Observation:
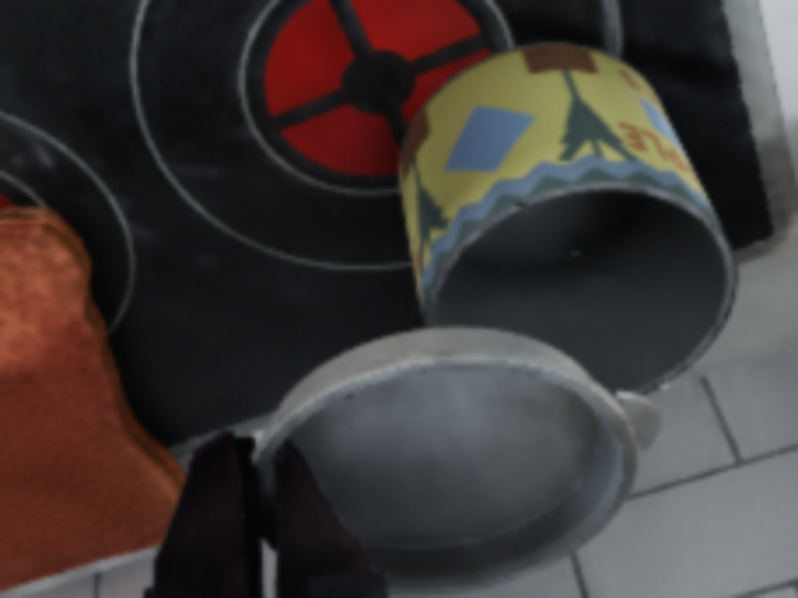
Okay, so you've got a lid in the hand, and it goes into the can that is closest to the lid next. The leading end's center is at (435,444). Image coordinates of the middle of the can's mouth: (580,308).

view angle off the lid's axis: 52°
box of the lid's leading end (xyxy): [265, 326, 604, 540]

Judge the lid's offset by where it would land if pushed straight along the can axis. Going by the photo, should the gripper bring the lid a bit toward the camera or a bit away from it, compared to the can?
A bit away from the camera, 15.2 mm.

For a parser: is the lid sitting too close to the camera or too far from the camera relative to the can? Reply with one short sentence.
It is too close to the camera.
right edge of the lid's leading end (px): (604,407)

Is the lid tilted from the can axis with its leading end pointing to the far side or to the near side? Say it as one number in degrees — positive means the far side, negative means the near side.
-3

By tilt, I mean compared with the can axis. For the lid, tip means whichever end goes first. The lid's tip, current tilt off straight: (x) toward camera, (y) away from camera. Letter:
x
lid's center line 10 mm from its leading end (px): (442,492)
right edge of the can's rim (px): (728,273)

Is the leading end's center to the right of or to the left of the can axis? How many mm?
31.8 mm left
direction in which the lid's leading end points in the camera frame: [-0.07, -0.69, 0.72]
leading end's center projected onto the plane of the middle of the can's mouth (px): (410,291)
